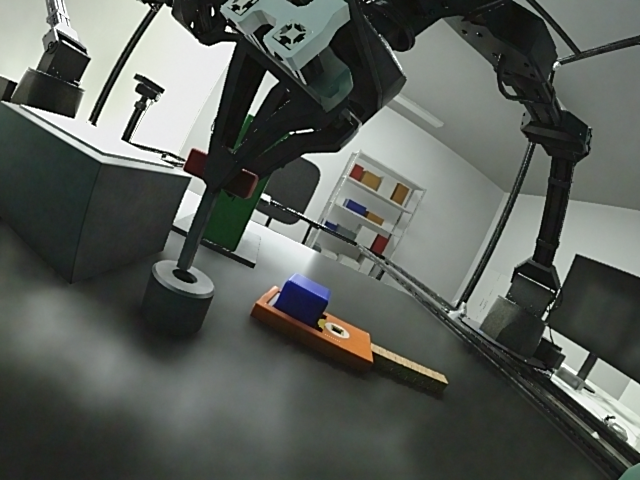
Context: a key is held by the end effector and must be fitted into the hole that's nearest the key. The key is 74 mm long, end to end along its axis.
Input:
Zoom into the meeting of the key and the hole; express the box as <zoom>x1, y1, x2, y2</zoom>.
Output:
<zoom>140, 190, 240, 290</zoom>
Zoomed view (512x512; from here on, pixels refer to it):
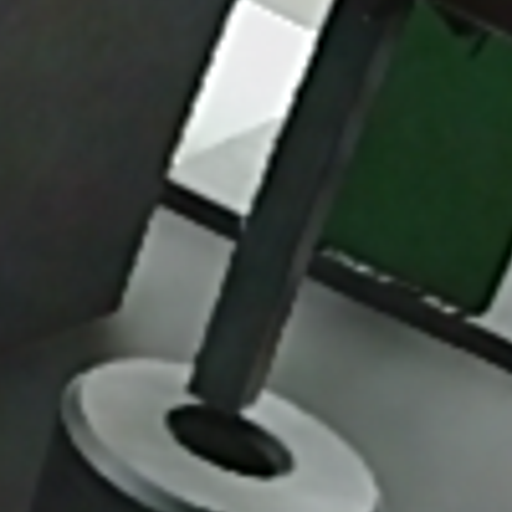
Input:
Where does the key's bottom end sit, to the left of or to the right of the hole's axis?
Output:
Left
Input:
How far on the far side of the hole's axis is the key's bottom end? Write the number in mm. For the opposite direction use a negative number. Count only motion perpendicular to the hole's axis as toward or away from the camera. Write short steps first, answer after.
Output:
Bottom at [220, 399], hole at [230, 441]
Gap along the axis ≈ 1.7 mm
Pushed straight in, it lands at [216, 410]
Its miss has a component of 22.7 px to the far side
Scale that way ≈ 3.14 px/mm
Offset = 22.7 / 3.14 = 7.2 mm
Answer: 7.2
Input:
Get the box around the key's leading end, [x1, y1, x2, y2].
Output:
[181, 378, 258, 420]
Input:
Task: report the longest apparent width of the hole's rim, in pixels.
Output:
130
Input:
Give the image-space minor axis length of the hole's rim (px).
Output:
53
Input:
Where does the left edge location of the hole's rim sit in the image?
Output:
[169, 416]
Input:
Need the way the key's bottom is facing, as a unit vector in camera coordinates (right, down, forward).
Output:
[-0.43, 0.89, 0.12]
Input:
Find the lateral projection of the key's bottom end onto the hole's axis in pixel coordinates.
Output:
[234, 429]
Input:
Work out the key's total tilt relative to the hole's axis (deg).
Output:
1
